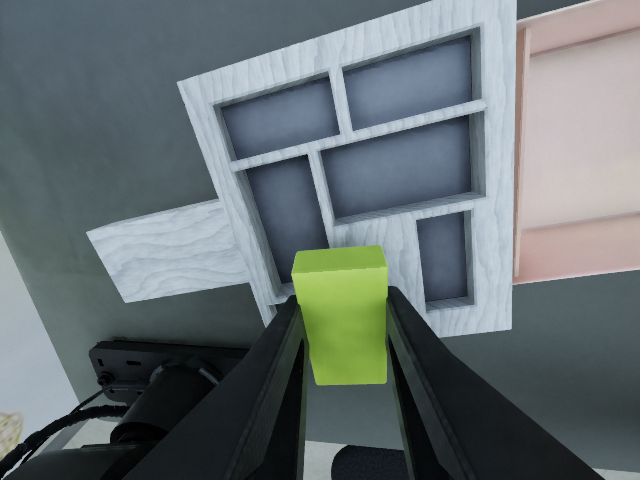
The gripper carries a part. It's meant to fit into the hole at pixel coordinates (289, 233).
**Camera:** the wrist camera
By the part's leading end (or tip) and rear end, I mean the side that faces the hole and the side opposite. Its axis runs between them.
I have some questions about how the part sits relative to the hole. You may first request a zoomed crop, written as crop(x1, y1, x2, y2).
crop(60, 90, 450, 480)
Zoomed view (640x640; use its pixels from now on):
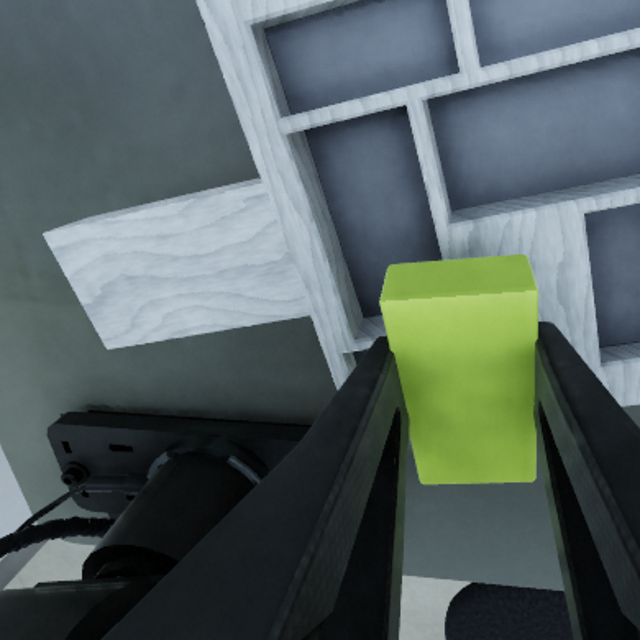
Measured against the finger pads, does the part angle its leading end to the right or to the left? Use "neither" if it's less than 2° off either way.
neither
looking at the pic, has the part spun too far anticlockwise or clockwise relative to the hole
clockwise
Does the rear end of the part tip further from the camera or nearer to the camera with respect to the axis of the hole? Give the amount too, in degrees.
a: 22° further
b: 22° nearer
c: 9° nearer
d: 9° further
d
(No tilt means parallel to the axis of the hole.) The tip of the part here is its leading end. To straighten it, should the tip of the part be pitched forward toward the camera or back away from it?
The tip should be pitched back away from the camera.
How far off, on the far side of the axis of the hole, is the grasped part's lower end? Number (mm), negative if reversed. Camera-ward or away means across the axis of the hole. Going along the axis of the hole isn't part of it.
18
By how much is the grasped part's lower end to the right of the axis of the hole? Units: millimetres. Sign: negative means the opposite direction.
29
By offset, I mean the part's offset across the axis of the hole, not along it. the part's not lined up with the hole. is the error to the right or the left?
to the right
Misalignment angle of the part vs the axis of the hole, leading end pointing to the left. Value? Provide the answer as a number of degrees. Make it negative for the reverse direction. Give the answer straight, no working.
5
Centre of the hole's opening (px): (376, 235)
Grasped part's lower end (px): (466, 360)
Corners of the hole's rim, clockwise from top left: (282, 133), (407, 103), (458, 325), (351, 341)
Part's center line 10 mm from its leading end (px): (468, 394)
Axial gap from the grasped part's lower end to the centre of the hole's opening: 20 mm
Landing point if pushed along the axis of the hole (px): (466, 318)
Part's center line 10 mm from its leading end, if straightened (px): (466, 388)
